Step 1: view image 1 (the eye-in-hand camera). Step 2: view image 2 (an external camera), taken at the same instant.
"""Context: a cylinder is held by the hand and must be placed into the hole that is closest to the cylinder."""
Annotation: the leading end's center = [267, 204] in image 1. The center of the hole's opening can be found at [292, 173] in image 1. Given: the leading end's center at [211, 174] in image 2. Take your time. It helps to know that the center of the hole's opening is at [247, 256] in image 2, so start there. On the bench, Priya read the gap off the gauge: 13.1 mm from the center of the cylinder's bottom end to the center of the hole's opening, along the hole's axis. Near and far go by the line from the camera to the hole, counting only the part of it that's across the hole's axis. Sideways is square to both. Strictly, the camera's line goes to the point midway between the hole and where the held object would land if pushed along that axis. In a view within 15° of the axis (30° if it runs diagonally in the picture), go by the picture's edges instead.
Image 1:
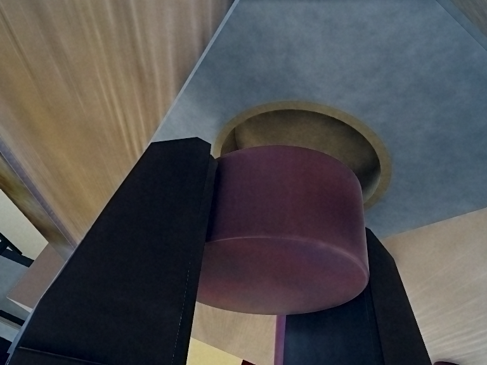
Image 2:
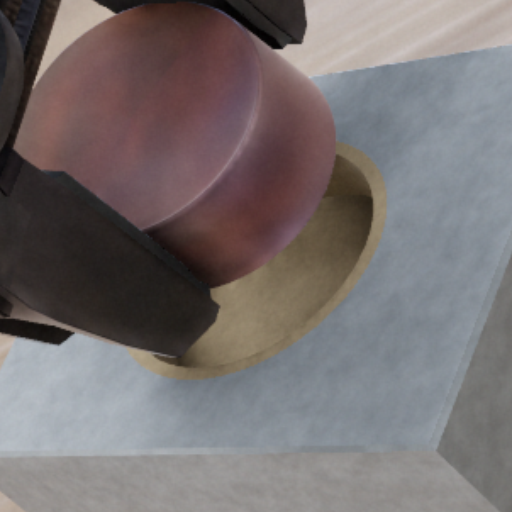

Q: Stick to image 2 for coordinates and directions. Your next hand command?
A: Tilt the cylinder's tail end 6° toward the top of the picture and 12° further from the camera, pivoting on its leading end. Move the cylinder 4.5 mm toward the bottom of the picture. Then guide it straight in.
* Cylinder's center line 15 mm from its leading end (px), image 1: [260, 272]
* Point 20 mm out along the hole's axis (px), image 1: [266, 244]
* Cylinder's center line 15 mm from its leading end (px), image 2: [142, 125]
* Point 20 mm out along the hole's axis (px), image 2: [156, 169]
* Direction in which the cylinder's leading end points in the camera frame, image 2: [0.59, 0.40, 0.70]
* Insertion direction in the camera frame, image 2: [0.61, 0.58, 0.54]
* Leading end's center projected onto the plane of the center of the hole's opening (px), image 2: [269, 231]
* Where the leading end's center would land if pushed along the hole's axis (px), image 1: [284, 160]

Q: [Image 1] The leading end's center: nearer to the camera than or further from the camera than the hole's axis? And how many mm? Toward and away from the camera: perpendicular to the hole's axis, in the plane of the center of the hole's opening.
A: Nearer, 3.6 mm

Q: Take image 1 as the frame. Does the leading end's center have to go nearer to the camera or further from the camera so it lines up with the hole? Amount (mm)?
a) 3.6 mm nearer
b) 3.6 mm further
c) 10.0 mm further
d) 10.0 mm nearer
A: b
